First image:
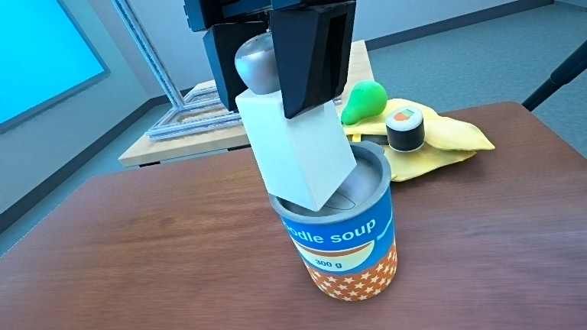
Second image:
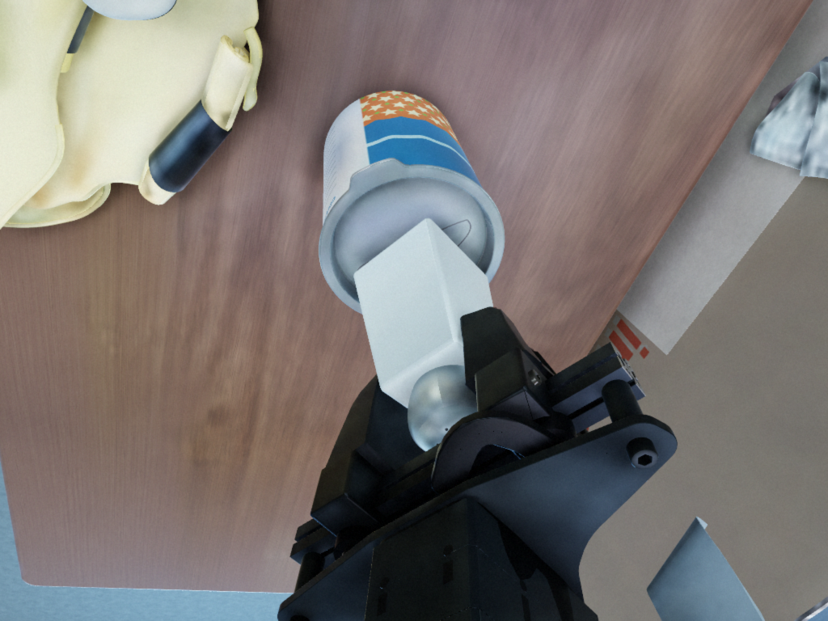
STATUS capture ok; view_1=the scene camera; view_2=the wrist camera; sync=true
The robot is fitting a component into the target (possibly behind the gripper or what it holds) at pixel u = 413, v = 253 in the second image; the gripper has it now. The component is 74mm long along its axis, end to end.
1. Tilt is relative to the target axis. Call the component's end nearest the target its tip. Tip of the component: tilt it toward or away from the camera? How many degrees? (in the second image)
Away, 1.5°
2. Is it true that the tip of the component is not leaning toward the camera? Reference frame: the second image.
No
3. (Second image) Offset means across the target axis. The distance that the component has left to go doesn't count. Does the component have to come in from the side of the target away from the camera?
Yes
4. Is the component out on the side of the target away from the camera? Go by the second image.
Yes
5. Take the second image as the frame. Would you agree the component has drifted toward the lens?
No
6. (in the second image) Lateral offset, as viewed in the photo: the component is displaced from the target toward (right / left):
Right
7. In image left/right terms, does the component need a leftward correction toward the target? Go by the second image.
Yes
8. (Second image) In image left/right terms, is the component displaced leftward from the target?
No
